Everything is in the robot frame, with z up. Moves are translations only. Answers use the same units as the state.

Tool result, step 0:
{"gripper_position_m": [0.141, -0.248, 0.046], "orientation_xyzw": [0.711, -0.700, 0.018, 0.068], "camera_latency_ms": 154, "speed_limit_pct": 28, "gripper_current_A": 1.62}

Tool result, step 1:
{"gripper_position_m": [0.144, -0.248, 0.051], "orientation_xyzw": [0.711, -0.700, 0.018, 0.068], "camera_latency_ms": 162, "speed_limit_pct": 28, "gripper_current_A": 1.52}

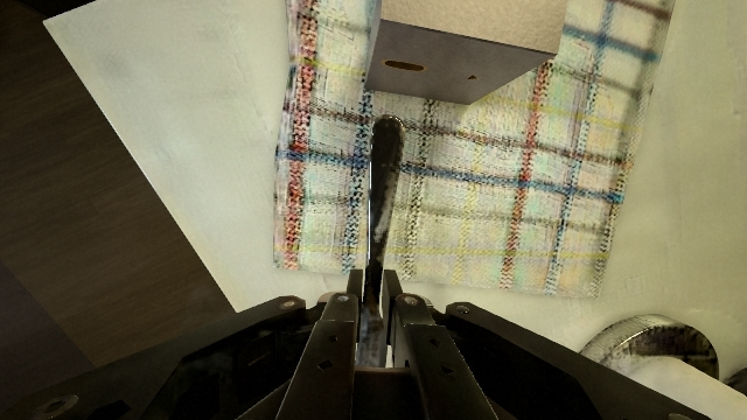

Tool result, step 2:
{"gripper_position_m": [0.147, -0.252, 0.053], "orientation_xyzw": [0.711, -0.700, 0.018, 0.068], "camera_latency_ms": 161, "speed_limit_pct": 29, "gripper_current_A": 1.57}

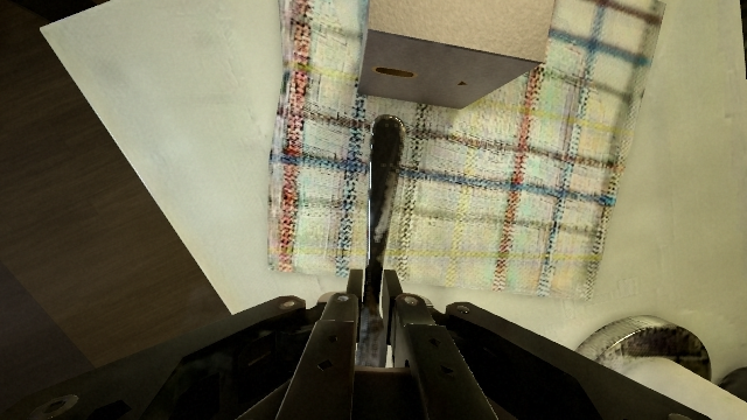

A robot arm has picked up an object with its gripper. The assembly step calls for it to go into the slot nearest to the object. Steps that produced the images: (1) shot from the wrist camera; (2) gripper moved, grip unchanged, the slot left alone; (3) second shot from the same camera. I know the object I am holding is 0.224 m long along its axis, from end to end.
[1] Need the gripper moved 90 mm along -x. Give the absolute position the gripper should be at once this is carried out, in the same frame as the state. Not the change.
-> [0.057, -0.252, 0.053]
